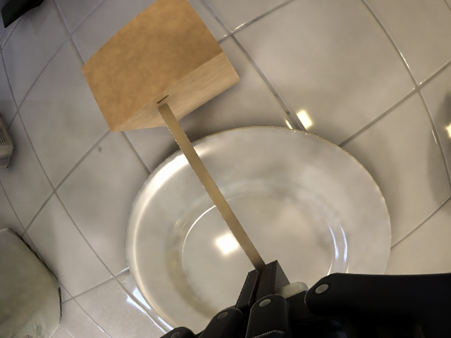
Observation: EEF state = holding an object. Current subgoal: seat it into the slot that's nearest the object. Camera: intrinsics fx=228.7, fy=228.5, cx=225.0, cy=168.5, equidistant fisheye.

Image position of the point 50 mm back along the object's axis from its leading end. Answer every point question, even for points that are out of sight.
[216, 198]

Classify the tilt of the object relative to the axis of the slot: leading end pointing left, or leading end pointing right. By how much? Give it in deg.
0 degrees

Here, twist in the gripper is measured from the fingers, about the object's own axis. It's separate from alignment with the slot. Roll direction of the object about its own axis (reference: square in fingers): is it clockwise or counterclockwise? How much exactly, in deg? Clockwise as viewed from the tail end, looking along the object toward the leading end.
Can't tell exactly from this view: somewhere between 40 degrees clockwise and 0 degrees. A closer look or another angle would help.

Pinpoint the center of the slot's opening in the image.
[162, 99]

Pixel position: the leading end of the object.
[161, 105]

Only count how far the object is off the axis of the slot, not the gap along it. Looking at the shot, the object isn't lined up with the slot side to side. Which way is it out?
Left

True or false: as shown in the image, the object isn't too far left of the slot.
False

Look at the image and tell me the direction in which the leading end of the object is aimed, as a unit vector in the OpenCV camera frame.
[-0.52, -0.86, 0.01]

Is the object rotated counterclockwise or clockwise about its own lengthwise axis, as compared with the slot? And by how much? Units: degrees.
Unclear from this view: somewhere between 53 degrees clockwise and 13 degrees clockwise. A closer look or another angle would help.

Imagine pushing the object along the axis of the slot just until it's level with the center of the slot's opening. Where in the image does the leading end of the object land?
[160, 104]

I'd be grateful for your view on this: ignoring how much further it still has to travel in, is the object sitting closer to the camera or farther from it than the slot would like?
farther

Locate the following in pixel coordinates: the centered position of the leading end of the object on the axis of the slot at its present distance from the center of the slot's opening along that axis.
[163, 100]

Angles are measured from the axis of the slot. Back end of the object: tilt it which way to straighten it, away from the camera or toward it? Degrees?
Away from the camera, 6°

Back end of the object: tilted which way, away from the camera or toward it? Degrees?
Toward the camera, 6°
